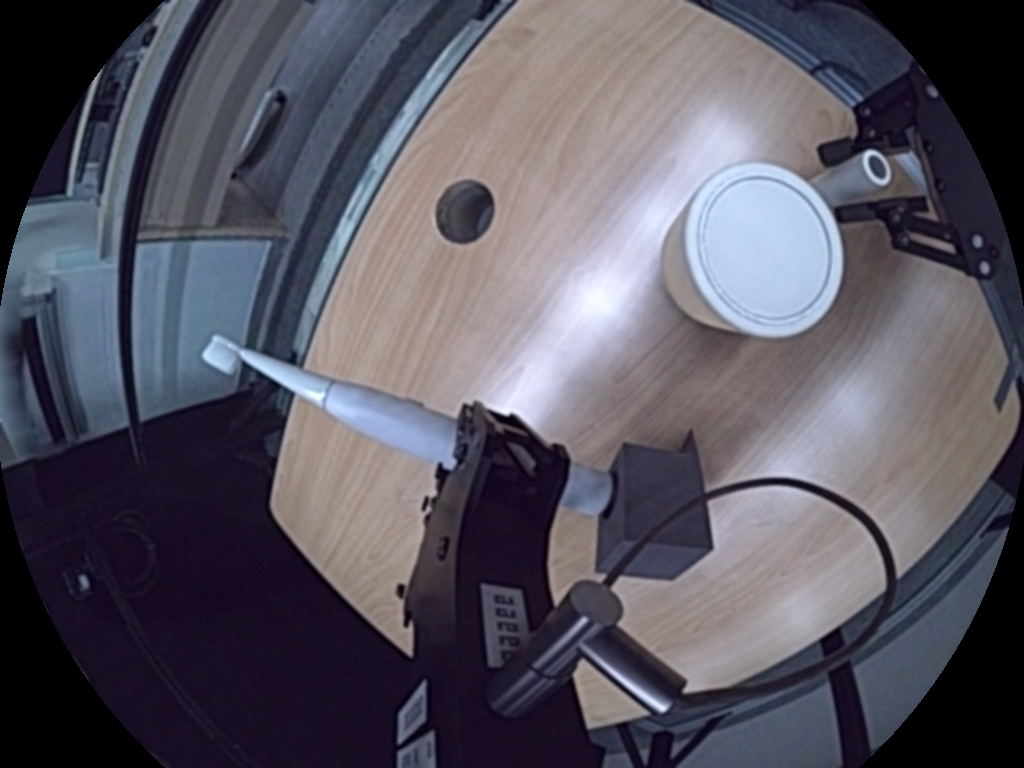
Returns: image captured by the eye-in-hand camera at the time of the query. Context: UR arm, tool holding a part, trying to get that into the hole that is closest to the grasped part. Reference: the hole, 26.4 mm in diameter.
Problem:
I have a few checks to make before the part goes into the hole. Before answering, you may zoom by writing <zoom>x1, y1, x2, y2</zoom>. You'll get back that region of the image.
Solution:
<zoom>550, 440, 650, 540</zoom>
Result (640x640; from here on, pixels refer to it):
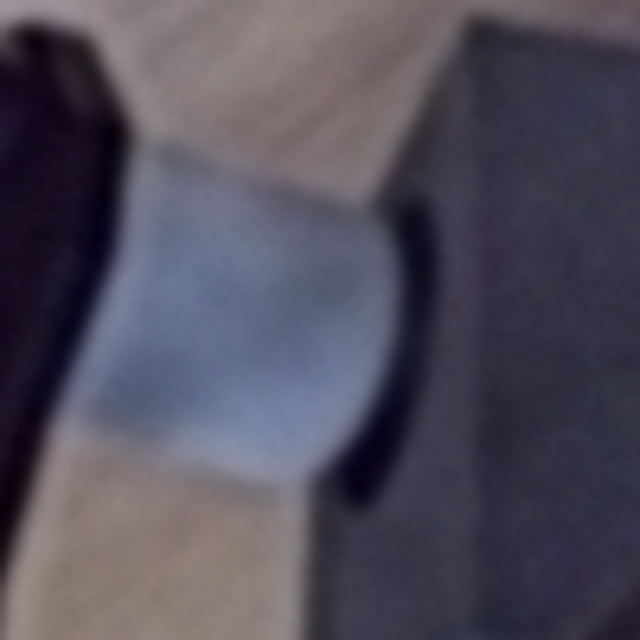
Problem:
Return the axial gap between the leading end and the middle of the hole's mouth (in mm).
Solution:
4.2
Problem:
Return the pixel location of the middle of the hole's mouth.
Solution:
(385, 353)
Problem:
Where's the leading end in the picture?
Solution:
(324, 345)
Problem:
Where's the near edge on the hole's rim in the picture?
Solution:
(430, 361)
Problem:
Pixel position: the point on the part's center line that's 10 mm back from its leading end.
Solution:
(219, 313)
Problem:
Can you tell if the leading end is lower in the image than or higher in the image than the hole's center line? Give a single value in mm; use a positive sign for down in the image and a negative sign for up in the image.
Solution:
0.2
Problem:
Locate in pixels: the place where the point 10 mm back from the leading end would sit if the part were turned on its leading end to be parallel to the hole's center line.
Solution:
(207, 323)
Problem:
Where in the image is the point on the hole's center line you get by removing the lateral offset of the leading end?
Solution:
(335, 344)
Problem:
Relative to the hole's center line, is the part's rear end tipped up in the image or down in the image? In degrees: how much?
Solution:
6.0° up
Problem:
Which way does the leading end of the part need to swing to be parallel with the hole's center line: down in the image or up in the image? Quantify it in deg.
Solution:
6.0° up
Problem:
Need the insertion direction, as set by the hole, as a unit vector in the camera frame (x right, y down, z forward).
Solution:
[0.98, 0.21, -0.07]
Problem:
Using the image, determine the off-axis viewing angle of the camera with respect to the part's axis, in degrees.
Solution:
61.9
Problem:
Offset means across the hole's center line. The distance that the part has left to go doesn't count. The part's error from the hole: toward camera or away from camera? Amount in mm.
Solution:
Away from camera, 3.9 mm.
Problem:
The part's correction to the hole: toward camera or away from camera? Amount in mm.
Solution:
Toward camera, 3.9 mm.
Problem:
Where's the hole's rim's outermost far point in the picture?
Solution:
(346, 346)
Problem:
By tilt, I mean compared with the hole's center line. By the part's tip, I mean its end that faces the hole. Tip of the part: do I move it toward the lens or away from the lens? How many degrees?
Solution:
Toward the lens, 14.6°
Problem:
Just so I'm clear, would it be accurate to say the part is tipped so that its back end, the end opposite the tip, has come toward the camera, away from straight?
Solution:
Yes
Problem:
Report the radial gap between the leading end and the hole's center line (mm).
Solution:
3.9
